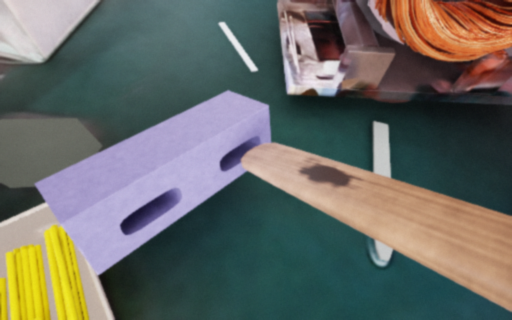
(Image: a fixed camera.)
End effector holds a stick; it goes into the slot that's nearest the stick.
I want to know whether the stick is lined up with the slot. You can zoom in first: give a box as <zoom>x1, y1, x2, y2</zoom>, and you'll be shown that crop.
<zoom>120, 50, 370, 300</zoom>
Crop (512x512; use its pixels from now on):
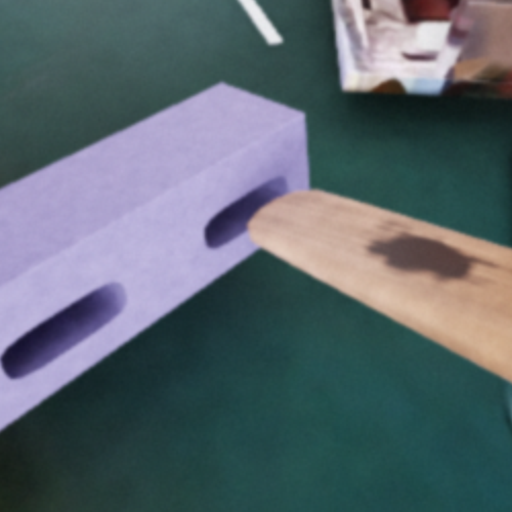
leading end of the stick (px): [267, 207]
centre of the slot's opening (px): [248, 211]
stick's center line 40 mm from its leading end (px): [414, 268]
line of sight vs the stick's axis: 48 degrees
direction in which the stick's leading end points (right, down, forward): [-0.70, -0.30, 0.65]
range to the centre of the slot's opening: 14.7 cm
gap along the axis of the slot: 6.9 mm
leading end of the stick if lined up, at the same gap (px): [268, 222]
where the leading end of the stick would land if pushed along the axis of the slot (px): [247, 196]

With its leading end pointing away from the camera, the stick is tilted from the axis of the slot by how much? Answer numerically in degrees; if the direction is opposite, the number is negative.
+4

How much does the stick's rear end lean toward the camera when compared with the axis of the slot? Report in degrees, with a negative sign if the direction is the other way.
+4

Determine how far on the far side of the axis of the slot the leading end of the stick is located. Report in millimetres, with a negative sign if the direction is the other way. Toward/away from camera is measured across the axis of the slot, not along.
-3.0

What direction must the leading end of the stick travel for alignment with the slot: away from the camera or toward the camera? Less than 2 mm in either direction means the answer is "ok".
away
